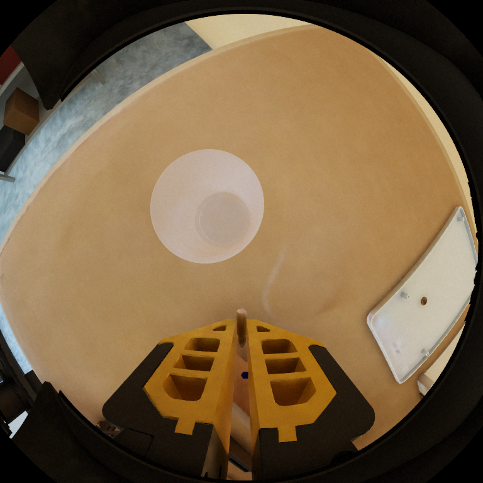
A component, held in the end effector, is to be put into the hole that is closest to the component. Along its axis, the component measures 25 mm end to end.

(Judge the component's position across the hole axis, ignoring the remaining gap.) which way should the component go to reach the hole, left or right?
right

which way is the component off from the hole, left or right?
left

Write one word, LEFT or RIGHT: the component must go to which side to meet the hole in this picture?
RIGHT

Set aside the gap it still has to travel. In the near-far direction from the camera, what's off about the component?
It's too far from the camera.

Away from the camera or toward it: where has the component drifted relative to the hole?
Away from it

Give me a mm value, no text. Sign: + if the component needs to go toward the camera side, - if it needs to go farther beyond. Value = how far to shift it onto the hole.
3
